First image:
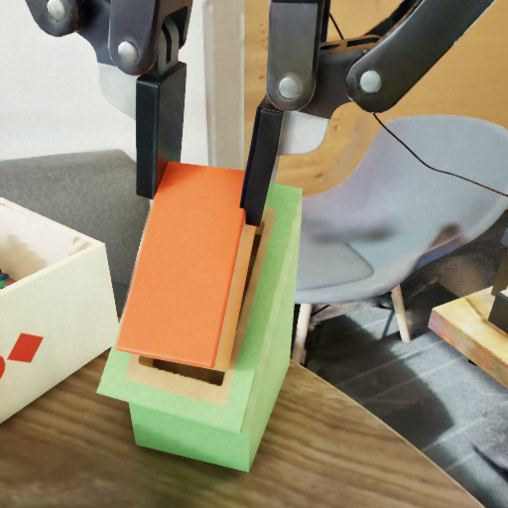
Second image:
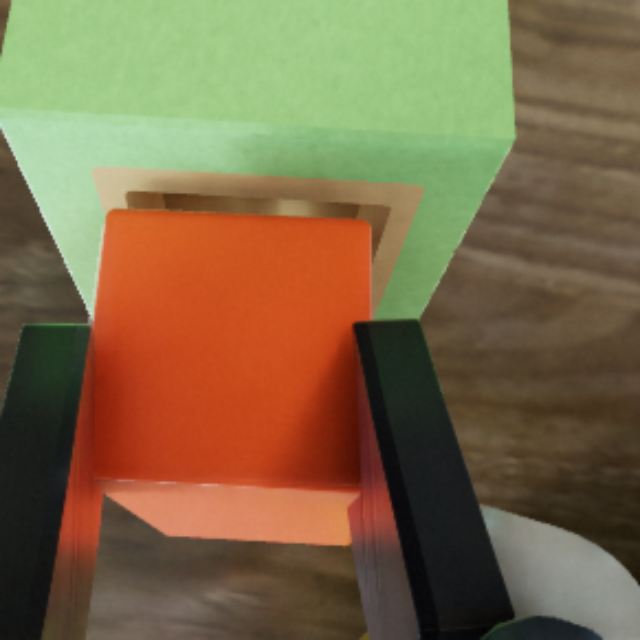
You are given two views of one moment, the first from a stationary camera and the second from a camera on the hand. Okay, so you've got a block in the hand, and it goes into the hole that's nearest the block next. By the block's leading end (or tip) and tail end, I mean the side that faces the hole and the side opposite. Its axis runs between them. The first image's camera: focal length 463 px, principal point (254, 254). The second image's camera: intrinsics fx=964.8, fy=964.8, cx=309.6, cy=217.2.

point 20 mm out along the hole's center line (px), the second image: (247, 428)
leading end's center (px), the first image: (204, 279)
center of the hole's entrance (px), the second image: (255, 287)
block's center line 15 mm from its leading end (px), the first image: (195, 267)
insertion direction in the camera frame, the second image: [0.03, -0.91, 0.40]
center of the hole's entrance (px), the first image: (203, 290)
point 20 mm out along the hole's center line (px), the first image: (191, 276)
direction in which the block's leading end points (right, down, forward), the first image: [0.11, 0.29, 0.95]
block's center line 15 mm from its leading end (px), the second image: (246, 407)
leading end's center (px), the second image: (255, 298)
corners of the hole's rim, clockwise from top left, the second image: (122, 190), (392, 205), (343, 351), (164, 342)

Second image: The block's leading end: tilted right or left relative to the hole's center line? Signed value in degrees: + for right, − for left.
1

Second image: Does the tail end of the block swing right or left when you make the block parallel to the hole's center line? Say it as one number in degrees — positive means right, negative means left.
1

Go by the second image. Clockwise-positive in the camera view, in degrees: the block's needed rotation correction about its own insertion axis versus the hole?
4°
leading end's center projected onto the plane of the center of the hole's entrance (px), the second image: (256, 278)

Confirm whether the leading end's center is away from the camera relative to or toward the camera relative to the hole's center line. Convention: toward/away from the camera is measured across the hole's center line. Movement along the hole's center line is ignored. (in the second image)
toward

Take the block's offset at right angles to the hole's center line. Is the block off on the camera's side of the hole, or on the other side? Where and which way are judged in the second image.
the camera's side
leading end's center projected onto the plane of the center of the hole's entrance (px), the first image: (206, 280)

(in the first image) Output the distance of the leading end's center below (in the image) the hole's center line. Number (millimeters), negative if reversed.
-3

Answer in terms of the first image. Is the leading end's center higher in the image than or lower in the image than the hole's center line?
higher

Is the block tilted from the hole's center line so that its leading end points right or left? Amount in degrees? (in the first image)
1° right
